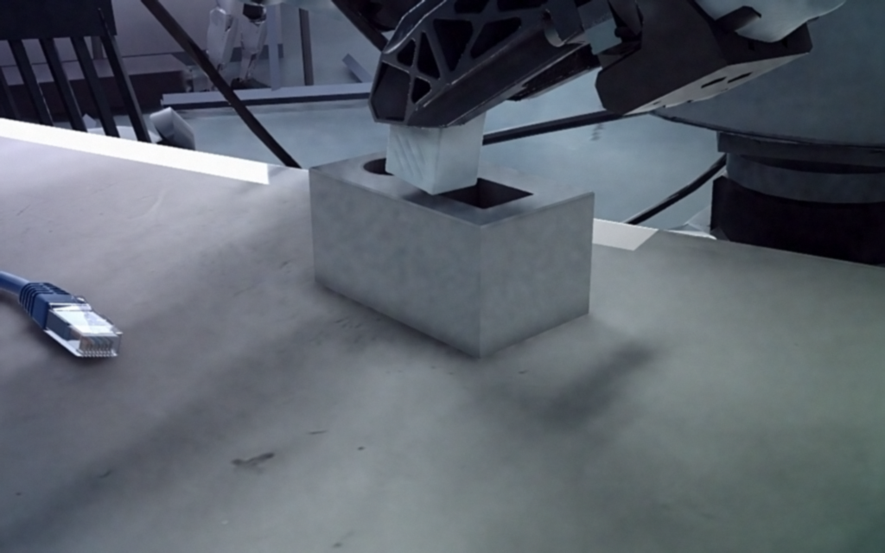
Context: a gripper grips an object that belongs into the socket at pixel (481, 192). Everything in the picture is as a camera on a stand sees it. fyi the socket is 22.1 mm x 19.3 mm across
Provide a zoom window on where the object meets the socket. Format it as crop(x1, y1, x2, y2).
crop(290, 60, 630, 400)
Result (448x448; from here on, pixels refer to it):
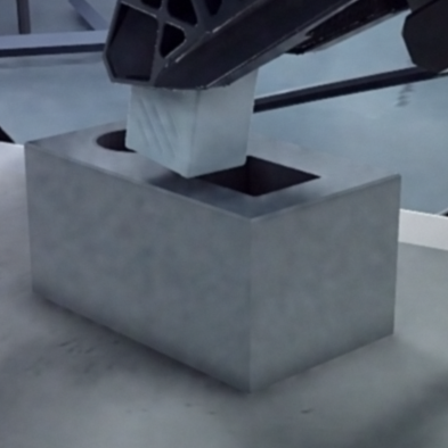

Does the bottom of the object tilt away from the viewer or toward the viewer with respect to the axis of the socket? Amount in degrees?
4° away

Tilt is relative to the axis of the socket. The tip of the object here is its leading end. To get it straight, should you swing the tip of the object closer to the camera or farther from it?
closer

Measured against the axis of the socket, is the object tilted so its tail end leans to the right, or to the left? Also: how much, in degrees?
7° right

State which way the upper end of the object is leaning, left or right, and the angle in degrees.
Right, 7 degrees

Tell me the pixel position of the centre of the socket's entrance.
(251,174)

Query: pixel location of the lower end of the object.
(184,156)

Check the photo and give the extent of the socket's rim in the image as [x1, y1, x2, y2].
[180, 154, 323, 197]

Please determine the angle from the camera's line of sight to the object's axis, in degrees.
69

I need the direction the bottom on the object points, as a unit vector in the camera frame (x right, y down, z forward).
[-0.12, 0.89, 0.44]

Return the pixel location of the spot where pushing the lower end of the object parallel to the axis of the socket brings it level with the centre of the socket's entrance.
(185,176)

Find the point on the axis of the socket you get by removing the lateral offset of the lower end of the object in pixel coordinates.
(251,155)
